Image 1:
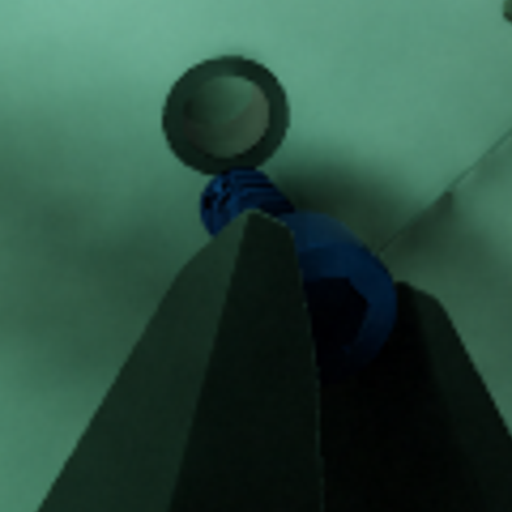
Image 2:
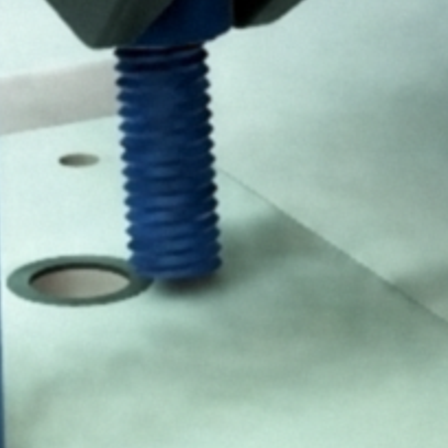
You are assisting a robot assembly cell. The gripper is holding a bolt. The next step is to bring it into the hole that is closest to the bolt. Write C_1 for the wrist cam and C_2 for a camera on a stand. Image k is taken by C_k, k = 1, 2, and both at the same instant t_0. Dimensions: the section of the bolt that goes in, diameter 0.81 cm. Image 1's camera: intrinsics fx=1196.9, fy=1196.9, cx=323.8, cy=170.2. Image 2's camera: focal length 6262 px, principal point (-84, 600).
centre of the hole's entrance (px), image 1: (226, 117)
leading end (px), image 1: (236, 202)
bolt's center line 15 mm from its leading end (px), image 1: (278, 256)
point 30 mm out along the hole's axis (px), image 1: (284, 251)
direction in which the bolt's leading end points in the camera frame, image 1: [-0.32, -0.30, 0.90]
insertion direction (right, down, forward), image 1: [-0.22, -0.38, 0.90]
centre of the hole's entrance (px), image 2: (79, 280)
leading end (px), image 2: (175, 266)
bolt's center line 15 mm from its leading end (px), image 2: (163, 95)
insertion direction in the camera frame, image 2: [0.04, 0.92, 0.39]
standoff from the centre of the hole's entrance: 1.7 mm
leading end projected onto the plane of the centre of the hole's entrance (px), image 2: (175, 285)
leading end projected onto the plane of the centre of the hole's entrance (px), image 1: (234, 195)
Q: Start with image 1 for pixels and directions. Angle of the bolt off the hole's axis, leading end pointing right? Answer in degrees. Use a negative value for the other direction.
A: -7
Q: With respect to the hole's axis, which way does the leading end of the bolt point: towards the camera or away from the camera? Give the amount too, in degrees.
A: 2° away
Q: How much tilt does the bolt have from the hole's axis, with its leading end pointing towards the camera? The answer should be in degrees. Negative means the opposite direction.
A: -2
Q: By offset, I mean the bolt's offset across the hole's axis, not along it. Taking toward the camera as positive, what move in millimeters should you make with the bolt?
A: 8.2 mm
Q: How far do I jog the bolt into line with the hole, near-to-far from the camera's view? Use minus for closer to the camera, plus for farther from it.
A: -8.2 mm
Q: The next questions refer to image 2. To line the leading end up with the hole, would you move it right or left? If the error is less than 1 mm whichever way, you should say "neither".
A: left
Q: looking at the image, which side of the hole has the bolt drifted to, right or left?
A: right
